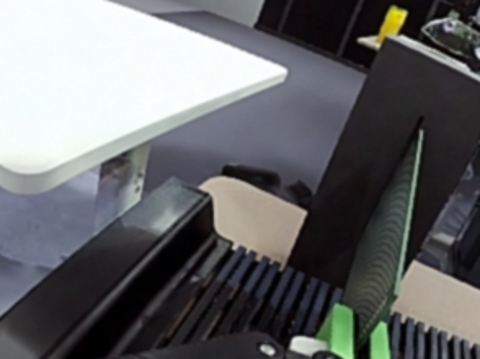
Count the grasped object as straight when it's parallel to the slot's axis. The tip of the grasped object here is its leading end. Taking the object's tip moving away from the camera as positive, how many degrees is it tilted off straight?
-9.6°
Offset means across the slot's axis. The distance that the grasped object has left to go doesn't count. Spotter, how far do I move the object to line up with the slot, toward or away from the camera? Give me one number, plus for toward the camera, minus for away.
+2 mm
